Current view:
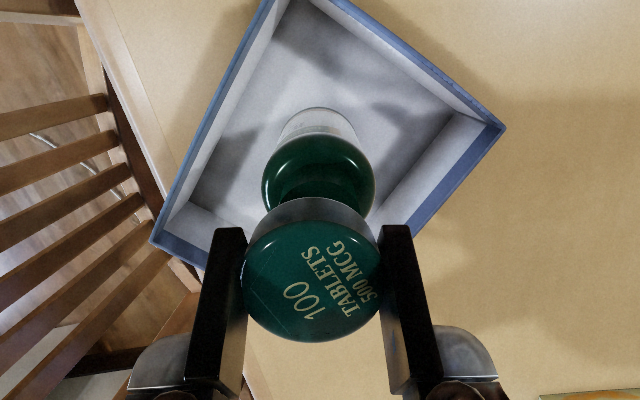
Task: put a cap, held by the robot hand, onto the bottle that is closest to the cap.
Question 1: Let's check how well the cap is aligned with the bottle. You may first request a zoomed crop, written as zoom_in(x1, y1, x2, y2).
zoom_in(200, 130, 430, 360)
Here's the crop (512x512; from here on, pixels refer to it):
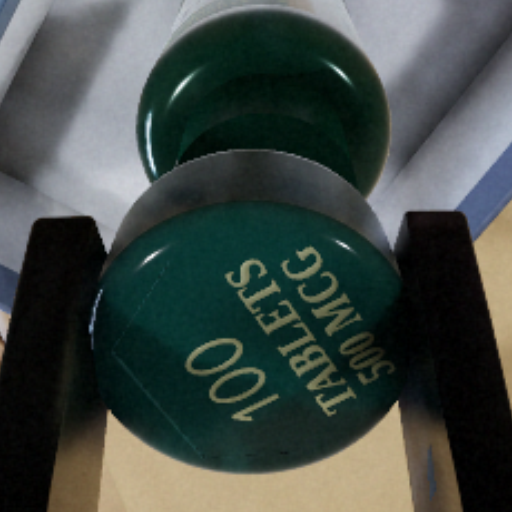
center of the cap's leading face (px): (251, 276)
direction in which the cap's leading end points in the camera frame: [-0.02, -0.39, 0.92]
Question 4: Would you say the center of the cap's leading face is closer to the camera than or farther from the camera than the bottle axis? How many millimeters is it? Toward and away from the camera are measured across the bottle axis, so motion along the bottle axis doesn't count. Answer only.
farther, 1.9 mm
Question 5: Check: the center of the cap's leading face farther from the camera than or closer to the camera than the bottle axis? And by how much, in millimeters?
farther, 1.9 mm
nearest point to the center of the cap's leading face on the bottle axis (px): (264, 265)
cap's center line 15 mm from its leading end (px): (251, 343)
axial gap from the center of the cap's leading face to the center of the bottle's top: 19.0 mm
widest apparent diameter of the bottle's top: 189 px
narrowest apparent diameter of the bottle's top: 166 px
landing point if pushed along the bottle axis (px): (252, 210)
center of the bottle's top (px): (264, 200)
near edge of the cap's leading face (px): (252, 146)
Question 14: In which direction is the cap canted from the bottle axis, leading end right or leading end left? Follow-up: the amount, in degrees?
left, 1°
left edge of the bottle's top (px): (169, 199)
